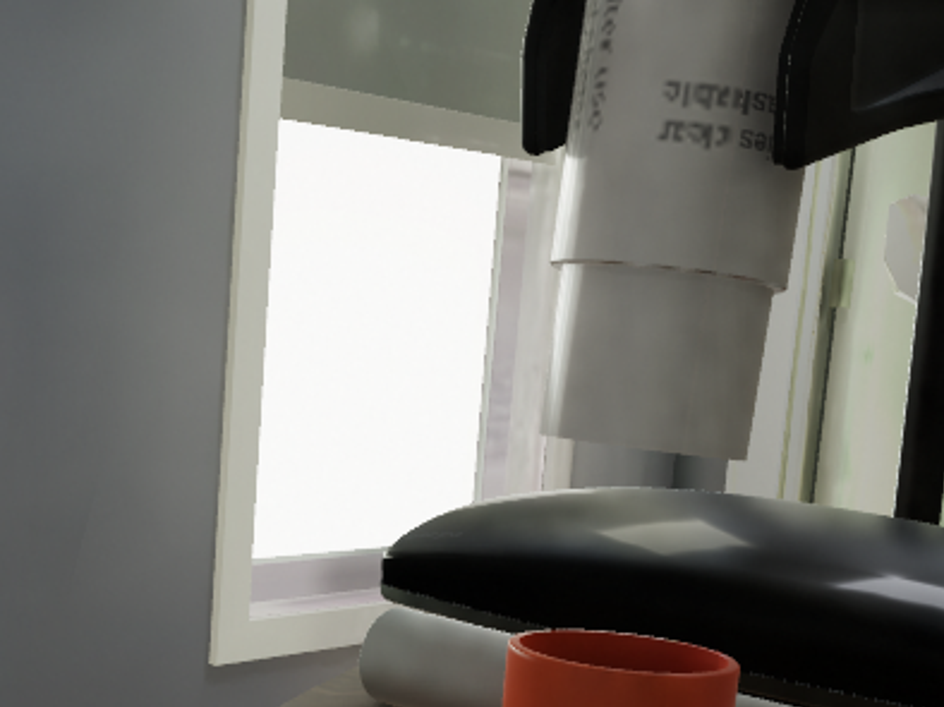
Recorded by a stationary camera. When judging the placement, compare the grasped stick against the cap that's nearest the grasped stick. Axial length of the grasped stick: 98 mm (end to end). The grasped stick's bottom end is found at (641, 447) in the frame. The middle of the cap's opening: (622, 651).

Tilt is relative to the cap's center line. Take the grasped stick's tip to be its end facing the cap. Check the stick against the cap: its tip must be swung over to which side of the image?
Right
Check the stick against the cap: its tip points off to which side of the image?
Left
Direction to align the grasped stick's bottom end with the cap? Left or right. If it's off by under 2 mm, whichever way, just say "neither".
neither
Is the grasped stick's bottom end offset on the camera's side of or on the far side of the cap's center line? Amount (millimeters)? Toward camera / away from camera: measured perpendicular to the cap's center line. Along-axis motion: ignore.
0 mm
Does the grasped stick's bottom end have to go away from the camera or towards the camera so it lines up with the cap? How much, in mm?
0 mm
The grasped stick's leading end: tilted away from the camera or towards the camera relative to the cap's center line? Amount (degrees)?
2° towards
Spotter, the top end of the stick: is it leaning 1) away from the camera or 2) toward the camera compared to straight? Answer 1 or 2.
1
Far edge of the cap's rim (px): (624, 634)
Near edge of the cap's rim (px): (621, 669)
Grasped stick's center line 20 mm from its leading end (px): (667, 270)
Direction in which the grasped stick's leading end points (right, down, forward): [-0.12, 0.99, 0.11]
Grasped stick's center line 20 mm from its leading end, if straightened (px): (660, 269)
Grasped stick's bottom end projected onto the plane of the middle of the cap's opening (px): (619, 650)
